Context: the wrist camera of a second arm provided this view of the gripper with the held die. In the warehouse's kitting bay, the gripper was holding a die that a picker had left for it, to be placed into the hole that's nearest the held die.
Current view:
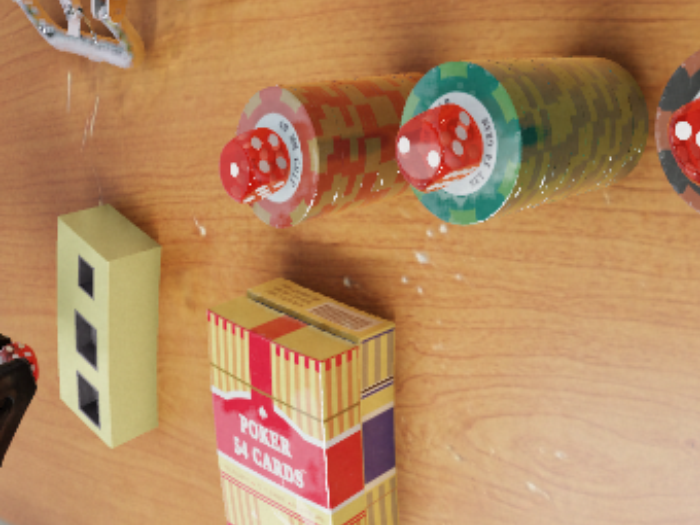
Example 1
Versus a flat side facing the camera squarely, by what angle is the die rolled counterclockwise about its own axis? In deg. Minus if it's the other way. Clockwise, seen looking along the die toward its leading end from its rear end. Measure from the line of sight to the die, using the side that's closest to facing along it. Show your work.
Across its leading end, its midline runs from [30, 380] to [32, 348]
Square to the camera, that would run from [35, 383] to [28, 346]
So it's rolled about 34° clockwise
Final answer: -34
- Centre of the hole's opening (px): [86, 340]
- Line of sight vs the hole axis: 63°
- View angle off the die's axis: 63°
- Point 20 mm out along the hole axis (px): [53, 353]
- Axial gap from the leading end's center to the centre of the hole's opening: 32.8 mm
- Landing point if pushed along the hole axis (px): [85, 343]
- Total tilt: 7°
